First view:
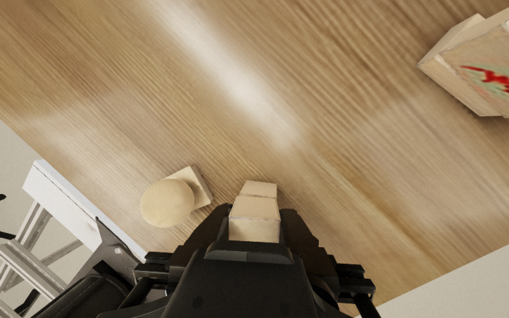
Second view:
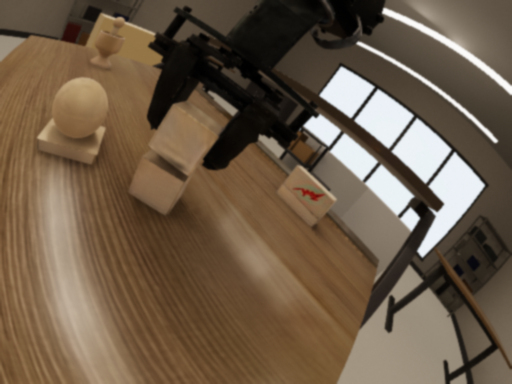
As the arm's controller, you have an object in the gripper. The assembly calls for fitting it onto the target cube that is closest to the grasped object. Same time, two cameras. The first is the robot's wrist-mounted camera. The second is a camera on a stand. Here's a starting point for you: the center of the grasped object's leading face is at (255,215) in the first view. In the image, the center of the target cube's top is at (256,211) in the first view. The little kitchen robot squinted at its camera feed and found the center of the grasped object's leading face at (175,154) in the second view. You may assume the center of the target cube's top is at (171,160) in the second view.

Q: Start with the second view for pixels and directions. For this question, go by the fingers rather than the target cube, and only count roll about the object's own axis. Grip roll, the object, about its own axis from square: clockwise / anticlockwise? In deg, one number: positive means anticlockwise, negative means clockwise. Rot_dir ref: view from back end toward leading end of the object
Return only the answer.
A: -1.7

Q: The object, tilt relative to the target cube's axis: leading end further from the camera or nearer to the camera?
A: Nearer

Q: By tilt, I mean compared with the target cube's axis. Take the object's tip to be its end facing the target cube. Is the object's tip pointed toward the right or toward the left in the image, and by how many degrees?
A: Toward the left, 6.3°

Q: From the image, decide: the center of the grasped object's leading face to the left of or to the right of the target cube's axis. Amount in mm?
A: Right, 0.2 mm
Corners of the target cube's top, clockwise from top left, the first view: (239,192), (277,197), (273,229), (237,223)
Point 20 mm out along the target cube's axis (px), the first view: (252,227)
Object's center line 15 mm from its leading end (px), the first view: (254,227)
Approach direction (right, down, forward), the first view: [0.15, -0.21, 0.97]
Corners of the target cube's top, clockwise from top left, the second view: (141,155), (161,142), (198,164), (184,182)
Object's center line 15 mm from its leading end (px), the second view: (188,134)
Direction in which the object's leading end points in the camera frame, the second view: [-0.63, 0.71, 0.31]
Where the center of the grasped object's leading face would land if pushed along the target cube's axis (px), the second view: (171,161)
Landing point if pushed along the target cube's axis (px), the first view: (256,211)
